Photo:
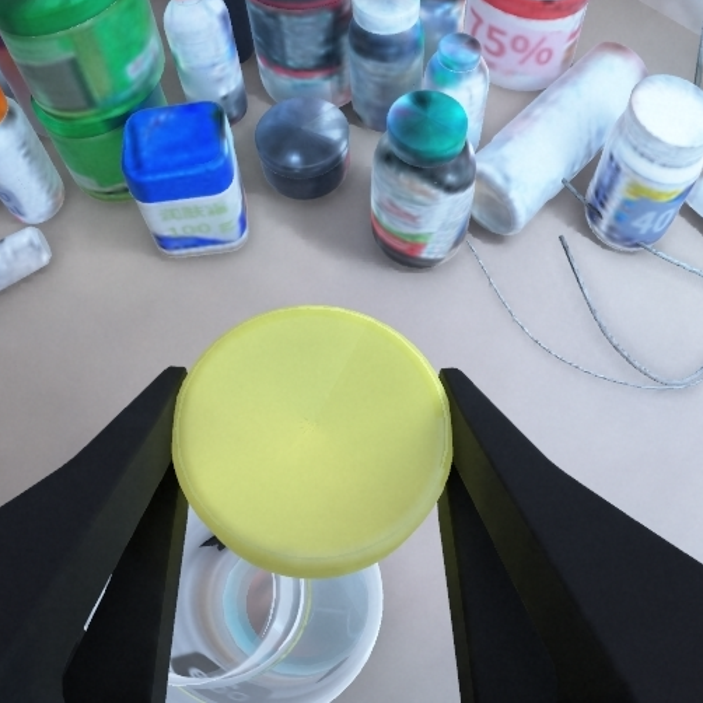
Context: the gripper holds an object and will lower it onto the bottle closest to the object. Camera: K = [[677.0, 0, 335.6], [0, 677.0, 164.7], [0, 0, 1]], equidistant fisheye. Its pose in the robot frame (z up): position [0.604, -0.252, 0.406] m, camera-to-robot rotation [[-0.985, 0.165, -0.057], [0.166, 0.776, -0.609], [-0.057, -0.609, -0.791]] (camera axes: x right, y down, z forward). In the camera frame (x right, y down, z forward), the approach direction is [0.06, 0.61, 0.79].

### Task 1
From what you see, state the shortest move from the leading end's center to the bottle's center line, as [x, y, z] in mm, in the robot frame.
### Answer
[27.1, 18.0, 0.0]

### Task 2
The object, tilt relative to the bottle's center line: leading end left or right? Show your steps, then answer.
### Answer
Leading end at (312, 457)
10 mm back along its center line: (312, 441)
If it were straight, that would be at (306, 443)
The difference has a component of 5.5 px right
At about 6.54 px/mm, that's 5.5 / 6.54 = 0.8 mm
Its back end leans asin(0.8 / 10) = 5° that way, so its leading end points left
Answer: Left

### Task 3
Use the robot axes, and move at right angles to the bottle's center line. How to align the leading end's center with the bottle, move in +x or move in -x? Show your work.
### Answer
Move right ≈ -23.7 mm, along [-0.99, 0.17, 0.00]
Move down in the image ≈ 22.2 mm, along [0.17, 0.99, 0.00]
x: -23.7 × -0.99 + 22.2 × 0.17 = 27.2 mm
Answer: +x

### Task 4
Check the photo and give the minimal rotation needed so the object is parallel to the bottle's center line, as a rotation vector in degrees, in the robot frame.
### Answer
[-1, 5, 0]

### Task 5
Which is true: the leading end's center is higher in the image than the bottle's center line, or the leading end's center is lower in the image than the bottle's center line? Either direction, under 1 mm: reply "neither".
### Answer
Higher

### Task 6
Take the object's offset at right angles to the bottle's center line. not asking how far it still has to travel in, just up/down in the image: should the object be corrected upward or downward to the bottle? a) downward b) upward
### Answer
a

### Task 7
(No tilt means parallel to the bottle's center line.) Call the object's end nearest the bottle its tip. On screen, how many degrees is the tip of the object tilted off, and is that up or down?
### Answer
2°, down

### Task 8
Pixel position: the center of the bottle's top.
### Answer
(171, 581)

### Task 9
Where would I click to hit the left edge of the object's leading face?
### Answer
(188, 452)

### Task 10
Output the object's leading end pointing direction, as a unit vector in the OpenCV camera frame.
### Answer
[-0.03, 0.64, 0.77]

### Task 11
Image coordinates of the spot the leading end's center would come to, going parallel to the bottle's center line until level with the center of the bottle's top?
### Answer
(314, 462)

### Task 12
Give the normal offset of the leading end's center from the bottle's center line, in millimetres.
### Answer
32.5 mm
